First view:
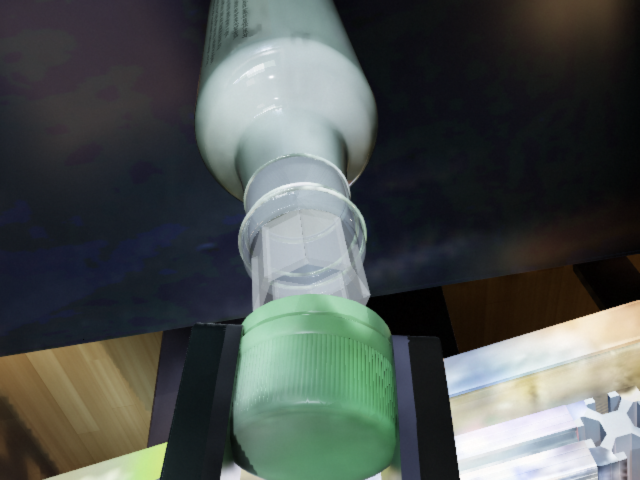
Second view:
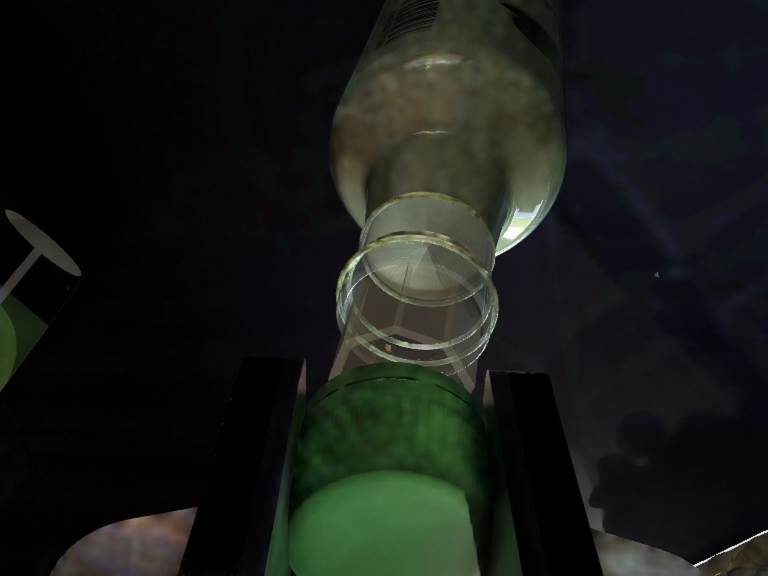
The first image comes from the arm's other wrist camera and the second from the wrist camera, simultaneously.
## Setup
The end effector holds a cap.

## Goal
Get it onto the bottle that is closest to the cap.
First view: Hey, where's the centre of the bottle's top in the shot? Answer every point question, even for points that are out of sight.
(311, 303)
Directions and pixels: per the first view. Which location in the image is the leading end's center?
(314, 343)
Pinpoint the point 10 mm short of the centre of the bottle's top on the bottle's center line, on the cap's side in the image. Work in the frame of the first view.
(317, 345)
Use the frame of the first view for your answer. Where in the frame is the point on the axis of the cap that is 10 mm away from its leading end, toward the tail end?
(313, 397)
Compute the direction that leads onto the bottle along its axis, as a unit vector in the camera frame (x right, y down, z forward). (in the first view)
[-0.11, -0.60, 0.79]
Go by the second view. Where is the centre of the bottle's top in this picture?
(400, 383)
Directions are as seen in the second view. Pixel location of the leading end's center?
(393, 439)
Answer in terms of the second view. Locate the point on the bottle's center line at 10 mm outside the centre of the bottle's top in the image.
(390, 435)
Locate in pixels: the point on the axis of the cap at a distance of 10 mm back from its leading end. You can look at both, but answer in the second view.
(391, 493)
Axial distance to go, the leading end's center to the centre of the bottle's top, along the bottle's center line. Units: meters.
0.010 m
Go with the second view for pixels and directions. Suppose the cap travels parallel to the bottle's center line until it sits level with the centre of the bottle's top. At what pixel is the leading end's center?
(403, 386)
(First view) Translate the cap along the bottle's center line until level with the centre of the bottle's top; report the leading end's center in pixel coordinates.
(309, 300)
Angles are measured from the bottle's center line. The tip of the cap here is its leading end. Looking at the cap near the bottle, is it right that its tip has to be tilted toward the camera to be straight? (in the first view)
No
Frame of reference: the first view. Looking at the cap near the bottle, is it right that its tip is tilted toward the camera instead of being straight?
Yes
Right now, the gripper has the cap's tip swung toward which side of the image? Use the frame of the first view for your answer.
Right
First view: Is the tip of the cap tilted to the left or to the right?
The tip is tilted to the right.
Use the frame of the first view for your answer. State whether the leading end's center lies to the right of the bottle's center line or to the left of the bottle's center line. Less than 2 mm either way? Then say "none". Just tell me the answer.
none
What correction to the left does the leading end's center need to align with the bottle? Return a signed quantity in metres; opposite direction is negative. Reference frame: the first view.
0.000
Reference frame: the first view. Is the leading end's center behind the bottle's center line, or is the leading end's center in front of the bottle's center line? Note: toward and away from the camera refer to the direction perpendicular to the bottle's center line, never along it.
In front
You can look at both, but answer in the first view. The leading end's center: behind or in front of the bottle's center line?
In front
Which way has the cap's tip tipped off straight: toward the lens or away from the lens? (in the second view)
Away from the lens, by 8.3°.
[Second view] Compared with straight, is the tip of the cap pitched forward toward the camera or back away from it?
The tip is pitched back away from the camera.
